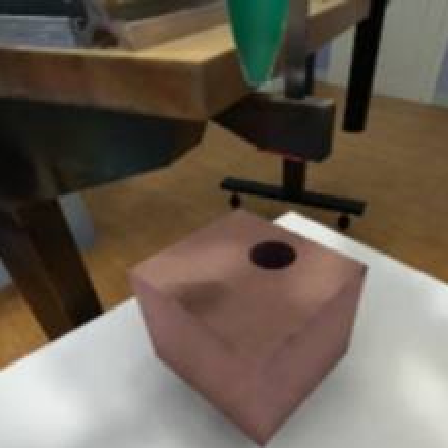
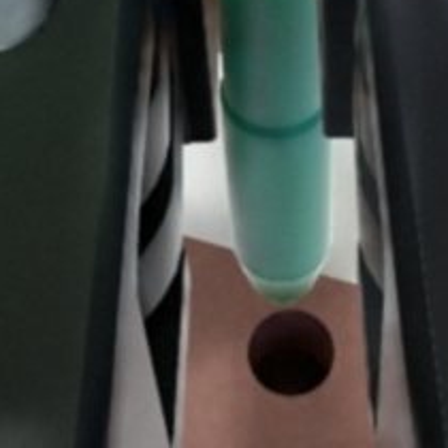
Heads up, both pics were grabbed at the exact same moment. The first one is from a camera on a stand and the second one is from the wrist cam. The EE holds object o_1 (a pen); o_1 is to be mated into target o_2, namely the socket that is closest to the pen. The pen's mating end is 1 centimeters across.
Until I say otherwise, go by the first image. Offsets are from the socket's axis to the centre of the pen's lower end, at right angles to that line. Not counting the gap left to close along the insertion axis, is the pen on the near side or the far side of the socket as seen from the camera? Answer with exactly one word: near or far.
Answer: near
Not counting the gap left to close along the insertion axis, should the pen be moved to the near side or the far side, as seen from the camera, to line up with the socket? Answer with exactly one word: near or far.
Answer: far
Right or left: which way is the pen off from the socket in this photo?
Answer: It's off to the left.
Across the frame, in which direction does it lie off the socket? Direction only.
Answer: left
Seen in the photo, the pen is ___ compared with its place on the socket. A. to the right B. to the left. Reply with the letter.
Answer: B
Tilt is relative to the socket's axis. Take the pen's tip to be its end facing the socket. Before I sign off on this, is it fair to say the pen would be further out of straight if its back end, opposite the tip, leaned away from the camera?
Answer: Yes
